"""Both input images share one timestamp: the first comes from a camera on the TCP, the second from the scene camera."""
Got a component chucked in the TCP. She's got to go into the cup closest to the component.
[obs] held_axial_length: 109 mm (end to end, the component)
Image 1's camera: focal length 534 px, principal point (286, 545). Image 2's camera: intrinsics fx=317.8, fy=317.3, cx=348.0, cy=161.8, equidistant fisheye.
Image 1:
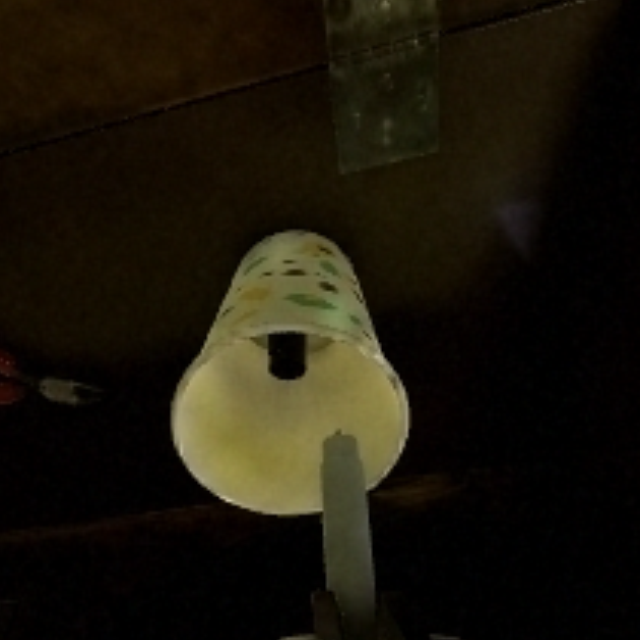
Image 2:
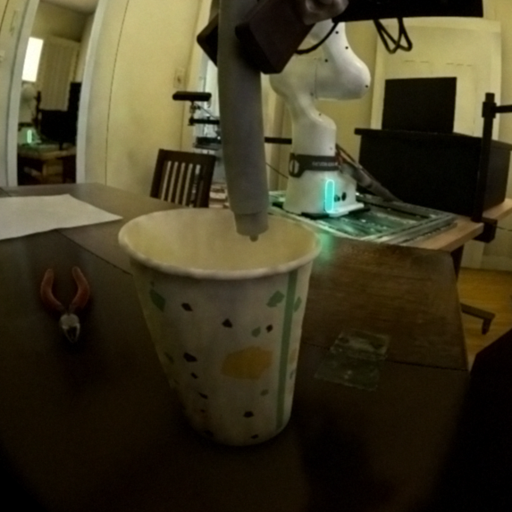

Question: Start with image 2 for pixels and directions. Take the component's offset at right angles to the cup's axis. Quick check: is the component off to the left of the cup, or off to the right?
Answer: It's off to the right.
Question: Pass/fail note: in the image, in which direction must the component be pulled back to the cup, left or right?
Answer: Left
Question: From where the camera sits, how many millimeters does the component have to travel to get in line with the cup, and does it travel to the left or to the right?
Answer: 14.6 mm, to the left
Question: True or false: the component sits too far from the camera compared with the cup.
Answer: False
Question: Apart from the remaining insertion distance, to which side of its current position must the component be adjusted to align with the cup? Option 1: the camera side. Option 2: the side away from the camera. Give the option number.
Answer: 2
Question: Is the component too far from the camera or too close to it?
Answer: Too close to the camera, by 11.1 mm.
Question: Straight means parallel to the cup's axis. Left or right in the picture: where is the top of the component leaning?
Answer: Left
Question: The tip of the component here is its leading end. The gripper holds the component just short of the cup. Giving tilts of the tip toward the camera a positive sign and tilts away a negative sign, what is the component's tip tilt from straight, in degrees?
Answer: -11.4°
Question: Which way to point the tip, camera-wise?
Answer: Toward the camera.
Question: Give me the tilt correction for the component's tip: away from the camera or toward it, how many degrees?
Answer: Toward the camera, 11.4°
